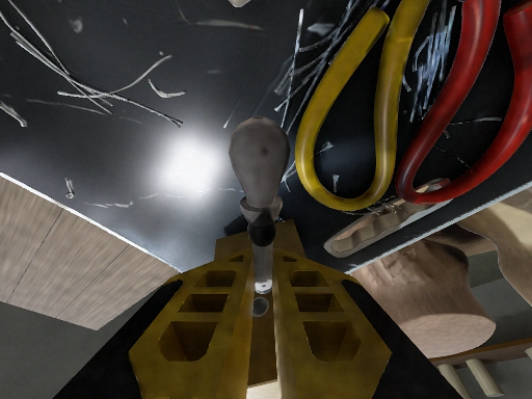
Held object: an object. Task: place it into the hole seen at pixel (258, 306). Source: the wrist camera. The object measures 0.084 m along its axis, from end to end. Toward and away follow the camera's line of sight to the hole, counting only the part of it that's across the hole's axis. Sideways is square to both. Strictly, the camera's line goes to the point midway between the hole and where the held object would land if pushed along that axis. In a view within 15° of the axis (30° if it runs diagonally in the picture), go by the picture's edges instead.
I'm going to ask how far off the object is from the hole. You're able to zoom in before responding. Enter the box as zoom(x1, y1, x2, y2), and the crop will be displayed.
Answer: zoom(180, 230, 290, 340)
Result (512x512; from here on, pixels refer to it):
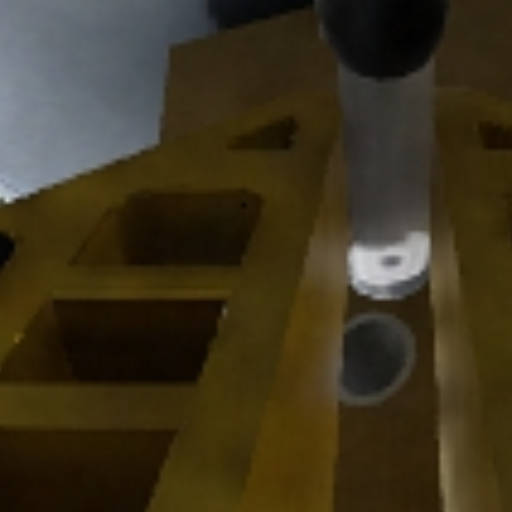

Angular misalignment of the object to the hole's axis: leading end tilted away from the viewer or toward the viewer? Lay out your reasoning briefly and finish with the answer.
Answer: Leading end at (391, 282)
30 mm back along its center line: (388, 104)
If it were straight, that would be at (304, 109)
The difference has a component of 31.6 px toward the viewer
At about 8.36 px/mm, that's 31.6 / 8.36 = 3.8 mm
Its tail end leans asin(3.8 / 30) = 7° that way, so its leading end points away from the viewer
Answer: away

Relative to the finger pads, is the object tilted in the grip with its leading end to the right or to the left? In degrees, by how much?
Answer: 0°

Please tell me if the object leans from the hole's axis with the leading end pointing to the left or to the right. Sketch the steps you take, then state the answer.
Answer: Leading end at (391, 282)
30 mm back along its center line: (388, 104)
If it were straight, that would be at (304, 109)
The difference has a component of 73.6 px to the right
At about 11.25 px/mm, that's 73.6 / 11.25 = 6.5 mm
Its tail end leans asin(6.5 / 30) = 13° that way, so its leading end points to the left
Answer: left

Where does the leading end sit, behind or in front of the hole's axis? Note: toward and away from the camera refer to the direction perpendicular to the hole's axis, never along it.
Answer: in front

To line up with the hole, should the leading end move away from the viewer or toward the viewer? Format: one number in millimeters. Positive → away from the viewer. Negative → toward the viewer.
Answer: 5.0
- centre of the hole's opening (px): (368, 357)
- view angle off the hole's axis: 30°
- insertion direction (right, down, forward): [0.25, 0.78, 0.57]
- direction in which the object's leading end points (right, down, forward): [0.00, 0.80, 0.60]
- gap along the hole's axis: 18.3 mm
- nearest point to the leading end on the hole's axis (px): (323, 279)
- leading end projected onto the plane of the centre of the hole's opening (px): (430, 361)
